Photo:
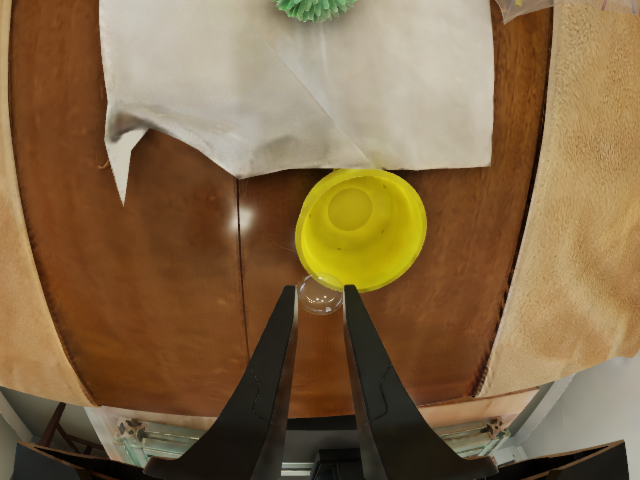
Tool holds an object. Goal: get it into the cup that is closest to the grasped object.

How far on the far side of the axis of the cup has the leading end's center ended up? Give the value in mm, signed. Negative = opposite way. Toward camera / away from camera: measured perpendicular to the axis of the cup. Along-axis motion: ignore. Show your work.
Leading end at (320, 290), cup at (364, 236)
Gap along the axis ≈ 20.5 mm
Pushed straight in, it lands at (314, 264)
Its miss has a component of 9.3 px further from the camera
Scale that way ≈ 2.01 px/mm
Offset = 9.3 / 2.01 = 4.6 mm
=> 4.6
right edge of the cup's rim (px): (421, 216)
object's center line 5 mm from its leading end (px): (320, 297)
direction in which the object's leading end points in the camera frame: [-0.05, -0.43, 0.90]
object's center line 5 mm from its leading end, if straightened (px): (321, 297)
